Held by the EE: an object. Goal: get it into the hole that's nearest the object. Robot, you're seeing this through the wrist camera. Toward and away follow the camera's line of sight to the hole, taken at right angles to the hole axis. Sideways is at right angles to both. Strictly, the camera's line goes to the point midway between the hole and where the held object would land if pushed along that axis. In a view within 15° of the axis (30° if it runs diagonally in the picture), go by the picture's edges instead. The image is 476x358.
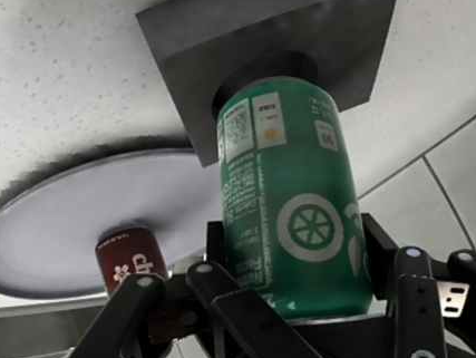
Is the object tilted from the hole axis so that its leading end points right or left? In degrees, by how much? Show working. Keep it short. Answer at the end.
Leading end at (275, 107)
50 mm back along its center line: (289, 201)
If it were straight, that would be at (323, 195)
The difference has a component of 33.3 px left
At about 2.32 px/mm, that's 33.3 / 2.32 = 14.4 mm
Its back end leans asin(14.4 / 50) = 17° that way, so its leading end points right
Answer: 17° right
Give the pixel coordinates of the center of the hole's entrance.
(266, 93)
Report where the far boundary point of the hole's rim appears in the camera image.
(280, 118)
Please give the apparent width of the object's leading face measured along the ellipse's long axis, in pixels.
97
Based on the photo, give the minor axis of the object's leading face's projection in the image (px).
59
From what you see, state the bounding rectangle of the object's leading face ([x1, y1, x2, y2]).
[227, 74, 323, 134]
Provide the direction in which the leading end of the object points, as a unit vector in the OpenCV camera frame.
[-0.03, -0.93, 0.37]
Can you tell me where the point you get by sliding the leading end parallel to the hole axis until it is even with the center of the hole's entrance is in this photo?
(267, 93)
